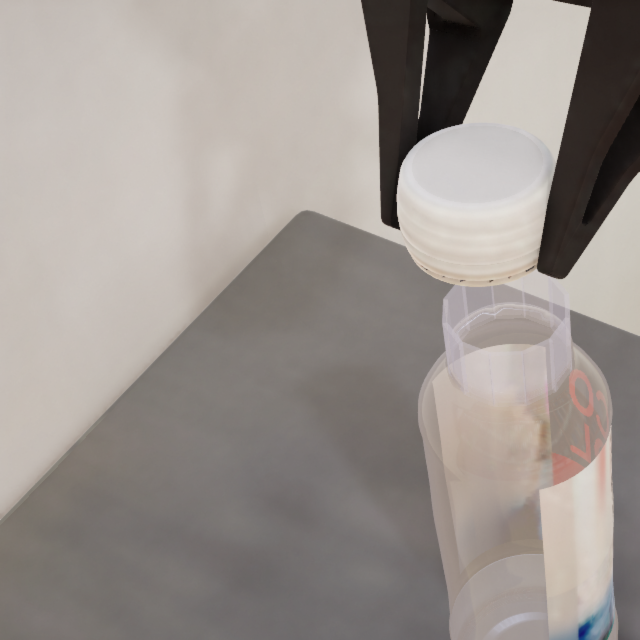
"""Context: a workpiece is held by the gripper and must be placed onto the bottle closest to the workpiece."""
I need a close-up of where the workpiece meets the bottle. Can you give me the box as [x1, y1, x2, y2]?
[250, 60, 640, 450]
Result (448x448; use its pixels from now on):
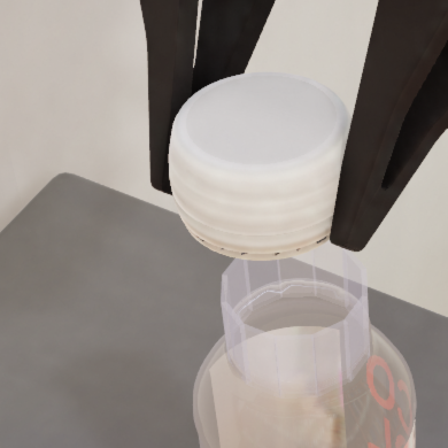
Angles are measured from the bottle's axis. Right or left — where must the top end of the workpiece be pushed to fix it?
It must be pushed to the left.
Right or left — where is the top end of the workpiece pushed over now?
It is pushed over to the right.
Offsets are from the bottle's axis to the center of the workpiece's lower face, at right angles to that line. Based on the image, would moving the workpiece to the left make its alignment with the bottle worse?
Yes
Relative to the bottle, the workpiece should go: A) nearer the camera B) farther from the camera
B
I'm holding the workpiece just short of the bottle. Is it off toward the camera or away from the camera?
It's off toward the camera.
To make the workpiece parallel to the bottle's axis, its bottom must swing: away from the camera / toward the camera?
away
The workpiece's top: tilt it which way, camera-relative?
Toward the camera.
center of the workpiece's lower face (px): x=265, y=206
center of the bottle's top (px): x=293, y=285
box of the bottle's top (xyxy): [220, 233, 367, 339]
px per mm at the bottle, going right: 4.2
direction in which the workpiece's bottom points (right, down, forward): [0.11, 0.74, 0.66]
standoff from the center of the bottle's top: 3.11 cm
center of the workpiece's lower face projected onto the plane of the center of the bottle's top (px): x=274, y=300
